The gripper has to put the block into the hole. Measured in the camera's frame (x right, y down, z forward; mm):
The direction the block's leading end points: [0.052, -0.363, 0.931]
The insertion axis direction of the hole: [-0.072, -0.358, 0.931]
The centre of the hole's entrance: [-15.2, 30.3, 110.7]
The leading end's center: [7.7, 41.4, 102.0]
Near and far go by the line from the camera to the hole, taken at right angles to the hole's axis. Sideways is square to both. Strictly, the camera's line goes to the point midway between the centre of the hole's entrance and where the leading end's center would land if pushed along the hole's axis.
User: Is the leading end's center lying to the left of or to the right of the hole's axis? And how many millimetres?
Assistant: Right, 22 mm
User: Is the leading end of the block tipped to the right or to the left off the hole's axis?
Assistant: Right
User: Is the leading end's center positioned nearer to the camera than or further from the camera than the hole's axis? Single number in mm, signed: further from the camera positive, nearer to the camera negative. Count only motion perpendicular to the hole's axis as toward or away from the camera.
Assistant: 8
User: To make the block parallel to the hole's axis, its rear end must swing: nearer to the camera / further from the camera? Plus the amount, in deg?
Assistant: 0 degrees
